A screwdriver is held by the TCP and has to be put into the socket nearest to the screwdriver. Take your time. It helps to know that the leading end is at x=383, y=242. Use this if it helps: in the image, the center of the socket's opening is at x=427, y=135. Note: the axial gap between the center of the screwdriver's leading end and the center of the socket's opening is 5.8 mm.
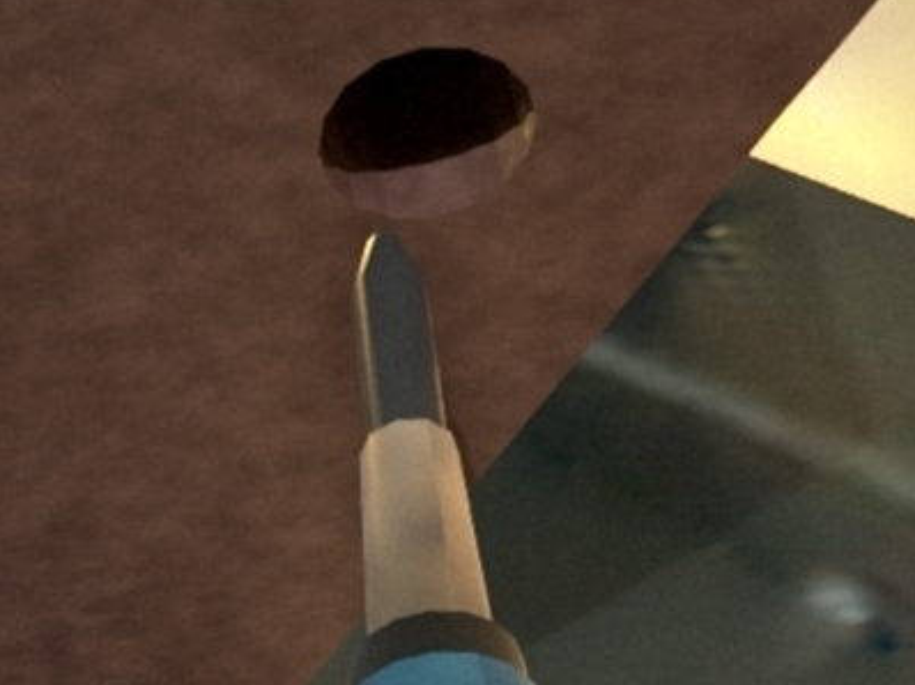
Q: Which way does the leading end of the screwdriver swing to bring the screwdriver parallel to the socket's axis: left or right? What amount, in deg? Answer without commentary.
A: 3° left
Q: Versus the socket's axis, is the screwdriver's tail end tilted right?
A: no
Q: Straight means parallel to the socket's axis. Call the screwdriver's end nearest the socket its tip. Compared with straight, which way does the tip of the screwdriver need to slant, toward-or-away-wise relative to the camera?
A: Toward the camera
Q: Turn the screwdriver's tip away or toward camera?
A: toward
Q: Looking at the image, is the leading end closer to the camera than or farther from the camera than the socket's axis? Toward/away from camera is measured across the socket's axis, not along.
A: farther
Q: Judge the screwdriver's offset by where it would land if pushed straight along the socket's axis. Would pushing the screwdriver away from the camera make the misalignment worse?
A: Yes
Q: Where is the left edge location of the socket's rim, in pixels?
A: x=319, y=162
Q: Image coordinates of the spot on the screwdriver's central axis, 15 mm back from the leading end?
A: x=407, y=440
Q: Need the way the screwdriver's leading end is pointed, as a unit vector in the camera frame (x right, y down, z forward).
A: [-0.05, -0.78, 0.62]
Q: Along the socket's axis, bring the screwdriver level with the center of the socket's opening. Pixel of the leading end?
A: x=368, y=168
